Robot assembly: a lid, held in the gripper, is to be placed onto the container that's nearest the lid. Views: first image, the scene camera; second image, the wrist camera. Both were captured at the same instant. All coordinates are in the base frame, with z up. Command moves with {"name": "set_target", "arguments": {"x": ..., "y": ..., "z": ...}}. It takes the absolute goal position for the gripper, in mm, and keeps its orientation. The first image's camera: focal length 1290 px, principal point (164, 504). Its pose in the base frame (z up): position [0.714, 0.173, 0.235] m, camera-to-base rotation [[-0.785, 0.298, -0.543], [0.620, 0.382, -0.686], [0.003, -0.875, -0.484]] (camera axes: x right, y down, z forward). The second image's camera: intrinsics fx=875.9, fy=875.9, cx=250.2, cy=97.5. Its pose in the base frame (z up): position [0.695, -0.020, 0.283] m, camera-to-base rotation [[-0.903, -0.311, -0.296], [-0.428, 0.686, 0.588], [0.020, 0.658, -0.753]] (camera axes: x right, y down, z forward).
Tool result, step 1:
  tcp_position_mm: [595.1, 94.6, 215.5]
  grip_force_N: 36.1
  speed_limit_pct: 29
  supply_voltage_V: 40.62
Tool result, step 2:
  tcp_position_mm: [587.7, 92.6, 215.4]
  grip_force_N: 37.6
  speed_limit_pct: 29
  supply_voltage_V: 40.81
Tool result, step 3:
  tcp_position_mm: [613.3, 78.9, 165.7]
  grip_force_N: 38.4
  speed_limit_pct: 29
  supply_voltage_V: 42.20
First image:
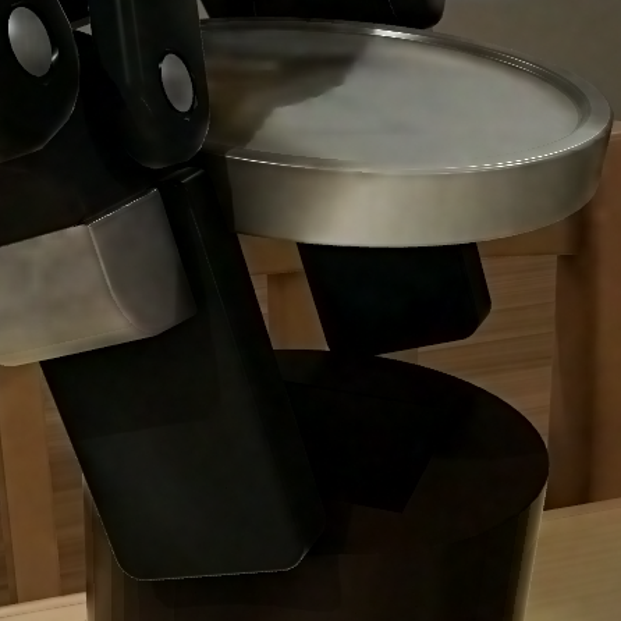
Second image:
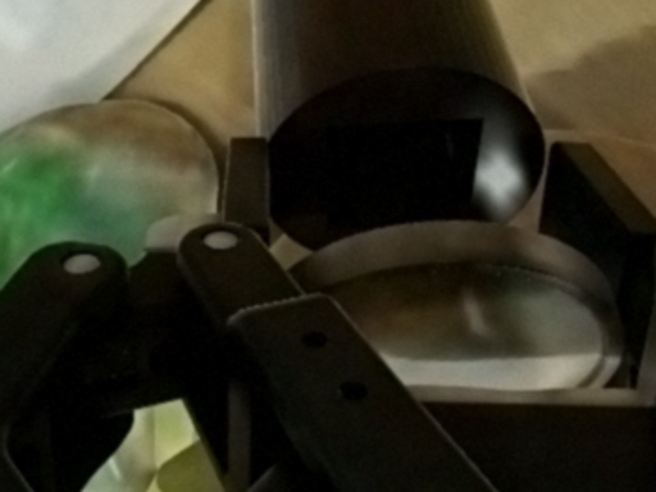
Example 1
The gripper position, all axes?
[613.3, 78.9, 165.7]
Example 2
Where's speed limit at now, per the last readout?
29%
